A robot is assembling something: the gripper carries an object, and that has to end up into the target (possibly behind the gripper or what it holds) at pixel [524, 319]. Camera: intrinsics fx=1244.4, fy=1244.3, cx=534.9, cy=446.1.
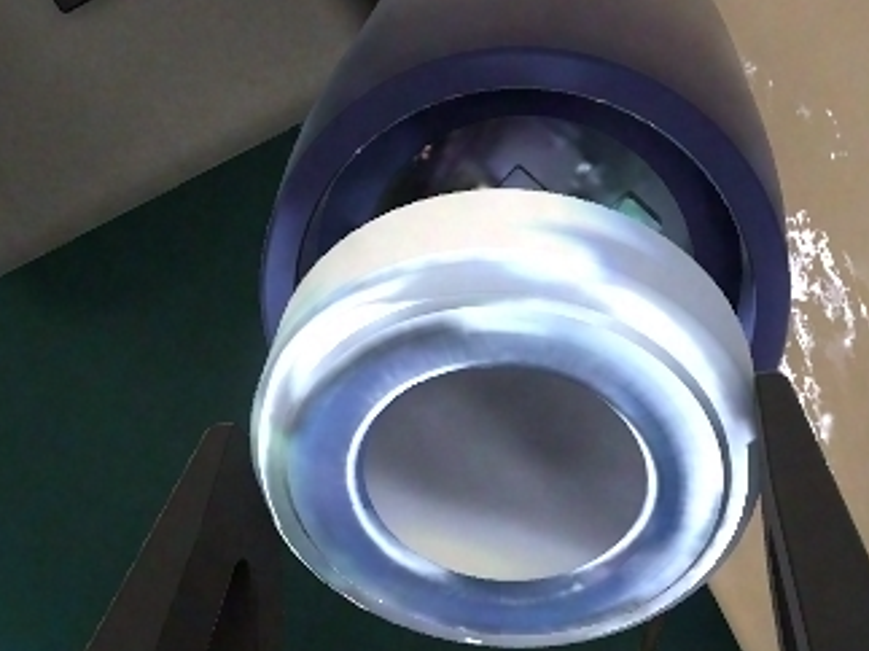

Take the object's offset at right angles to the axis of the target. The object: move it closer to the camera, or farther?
Closer
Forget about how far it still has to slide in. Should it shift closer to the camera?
Yes
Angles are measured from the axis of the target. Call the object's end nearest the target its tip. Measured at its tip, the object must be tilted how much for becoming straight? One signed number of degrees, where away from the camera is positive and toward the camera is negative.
+10°
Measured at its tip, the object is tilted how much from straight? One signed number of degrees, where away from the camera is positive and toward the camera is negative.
-10°
